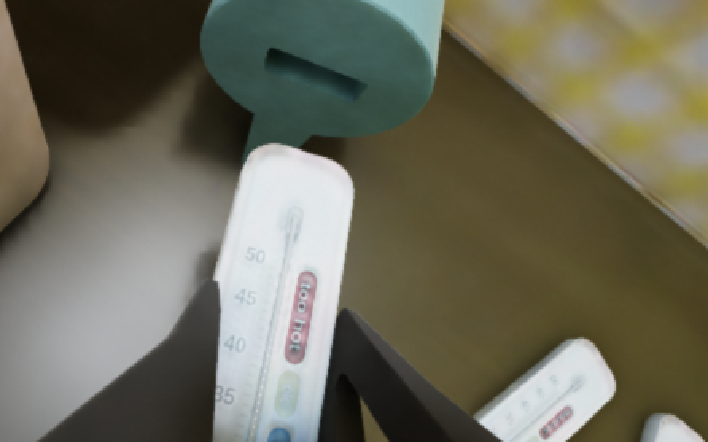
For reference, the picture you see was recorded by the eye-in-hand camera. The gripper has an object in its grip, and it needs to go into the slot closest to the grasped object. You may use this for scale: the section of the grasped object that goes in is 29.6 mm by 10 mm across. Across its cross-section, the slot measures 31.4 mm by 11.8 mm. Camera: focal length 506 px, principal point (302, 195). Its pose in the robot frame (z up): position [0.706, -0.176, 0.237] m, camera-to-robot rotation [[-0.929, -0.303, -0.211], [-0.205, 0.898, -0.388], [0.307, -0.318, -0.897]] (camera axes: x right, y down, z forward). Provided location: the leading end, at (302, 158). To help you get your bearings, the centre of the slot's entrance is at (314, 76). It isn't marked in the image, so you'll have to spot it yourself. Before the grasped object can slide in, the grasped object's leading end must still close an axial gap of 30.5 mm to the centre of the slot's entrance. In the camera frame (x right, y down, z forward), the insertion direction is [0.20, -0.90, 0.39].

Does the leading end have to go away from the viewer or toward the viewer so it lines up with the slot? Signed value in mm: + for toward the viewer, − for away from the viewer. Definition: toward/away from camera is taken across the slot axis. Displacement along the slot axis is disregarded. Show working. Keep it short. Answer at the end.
Leading end at (302, 158), slot at (314, 76)
Gap along the axis ≈ 30.5 mm
Pushed straight in, it lands at (323, 67)
Its miss has a component of 10.8 px toward the viewer
Scale that way ≈ 2.07 px/mm
Offset = 10.8 / 2.07 = 5.2 mm
Final answer: -5.2

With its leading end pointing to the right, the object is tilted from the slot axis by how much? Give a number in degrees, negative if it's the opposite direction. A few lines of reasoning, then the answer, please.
Leading end at (302, 158)
50 mm back along its center line: (263, 346)
If it were straight, that would be at (258, 346)
The difference has a component of 5.6 px to the right
At about 4.37 px/mm, that's 5.6 / 4.37 = 1.3 mm
Its tail end leans asin(1.3 / 50) = 1° that way, so its leading end points to the left
Final answer: -1

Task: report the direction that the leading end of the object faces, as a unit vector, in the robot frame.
[0.02, -1.00, -0.05]

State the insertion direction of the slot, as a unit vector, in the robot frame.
[0.00, -1.00, 0.00]

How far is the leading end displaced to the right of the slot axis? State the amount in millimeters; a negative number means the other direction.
2.1

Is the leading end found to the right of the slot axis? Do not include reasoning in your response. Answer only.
yes

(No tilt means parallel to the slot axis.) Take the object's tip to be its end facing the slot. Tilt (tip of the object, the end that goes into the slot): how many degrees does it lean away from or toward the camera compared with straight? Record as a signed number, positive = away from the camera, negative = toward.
2°

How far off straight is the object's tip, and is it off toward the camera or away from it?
2°, away from the camera

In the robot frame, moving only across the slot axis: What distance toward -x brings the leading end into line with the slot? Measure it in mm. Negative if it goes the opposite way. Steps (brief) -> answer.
Move to the right ≈ -2.1 mm, along [-0.98, 0.00, 0.20]
Move away from the viewer ≈ 5.2 mm, along [-0.20, 0.00, -0.98]
x: -2.1 × -0.98 + 5.2 × -0.2 = 1.0 mm
Final answer: -1.0

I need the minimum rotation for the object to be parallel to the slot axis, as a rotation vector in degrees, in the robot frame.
[-3, 0, -1]

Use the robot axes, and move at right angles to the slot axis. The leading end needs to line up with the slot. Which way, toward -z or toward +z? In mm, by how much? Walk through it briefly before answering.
Move to the right ≈ -2.1 mm, along [-0.98, 0.00, 0.20]
Move away from the viewer ≈ 5.2 mm, along [-0.20, 0.00, -0.98]
z: -2.1 × 0.2 + 5.2 × -0.98 = -5.5 mm
Final answer: -z, 5.5 mm

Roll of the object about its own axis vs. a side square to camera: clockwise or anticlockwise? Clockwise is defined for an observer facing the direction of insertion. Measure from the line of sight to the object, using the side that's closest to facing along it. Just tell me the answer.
clockwise

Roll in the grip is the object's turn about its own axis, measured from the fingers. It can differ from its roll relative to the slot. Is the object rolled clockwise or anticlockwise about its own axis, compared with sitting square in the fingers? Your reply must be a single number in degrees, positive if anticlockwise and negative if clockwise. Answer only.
2

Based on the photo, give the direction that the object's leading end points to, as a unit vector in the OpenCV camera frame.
[0.17, -0.89, 0.43]
